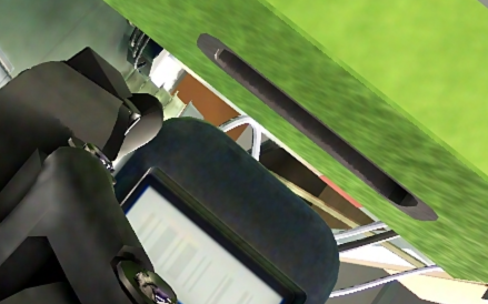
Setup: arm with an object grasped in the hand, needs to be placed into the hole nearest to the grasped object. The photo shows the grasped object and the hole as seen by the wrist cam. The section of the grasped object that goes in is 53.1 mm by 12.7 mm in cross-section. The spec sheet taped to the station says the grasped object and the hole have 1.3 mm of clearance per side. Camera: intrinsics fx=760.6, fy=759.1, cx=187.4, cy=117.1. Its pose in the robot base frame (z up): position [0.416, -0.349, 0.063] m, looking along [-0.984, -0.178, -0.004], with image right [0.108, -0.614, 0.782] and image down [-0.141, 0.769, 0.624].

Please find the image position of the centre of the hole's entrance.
(313, 129)
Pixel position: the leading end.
(267, 172)
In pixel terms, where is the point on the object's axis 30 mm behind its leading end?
(183, 283)
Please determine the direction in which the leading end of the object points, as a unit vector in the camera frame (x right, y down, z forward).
[0.61, -0.75, 0.26]
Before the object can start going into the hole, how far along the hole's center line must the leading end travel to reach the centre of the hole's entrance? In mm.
14.7 mm
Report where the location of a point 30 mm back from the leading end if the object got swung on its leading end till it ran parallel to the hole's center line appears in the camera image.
(182, 283)
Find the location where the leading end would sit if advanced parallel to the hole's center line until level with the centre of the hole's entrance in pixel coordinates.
(306, 121)
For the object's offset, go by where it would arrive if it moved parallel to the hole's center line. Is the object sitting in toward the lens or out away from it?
in
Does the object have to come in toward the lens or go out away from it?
out
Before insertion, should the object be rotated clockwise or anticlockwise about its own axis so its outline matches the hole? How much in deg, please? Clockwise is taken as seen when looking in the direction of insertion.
anticlockwise, 8°
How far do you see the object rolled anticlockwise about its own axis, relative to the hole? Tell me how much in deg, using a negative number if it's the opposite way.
-8
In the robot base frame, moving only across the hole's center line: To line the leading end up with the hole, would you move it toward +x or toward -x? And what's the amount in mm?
-x, 1.5 mm
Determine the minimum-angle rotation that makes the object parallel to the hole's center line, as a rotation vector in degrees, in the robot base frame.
[0, 0, 5]
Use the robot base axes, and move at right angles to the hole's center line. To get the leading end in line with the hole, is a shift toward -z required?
no
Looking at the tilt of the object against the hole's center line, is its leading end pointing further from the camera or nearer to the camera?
further
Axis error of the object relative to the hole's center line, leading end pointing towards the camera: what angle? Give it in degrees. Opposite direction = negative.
-5
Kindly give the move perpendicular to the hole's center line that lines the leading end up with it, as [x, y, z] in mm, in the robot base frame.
[-1.5, 0.0, 2.6]
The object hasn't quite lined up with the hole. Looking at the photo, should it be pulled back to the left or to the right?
It should be pulled back to the right.
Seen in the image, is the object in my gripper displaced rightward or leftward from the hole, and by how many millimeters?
Leftward, 2.4 mm
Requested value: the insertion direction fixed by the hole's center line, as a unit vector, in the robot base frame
[0.00, -1.00, 0.00]
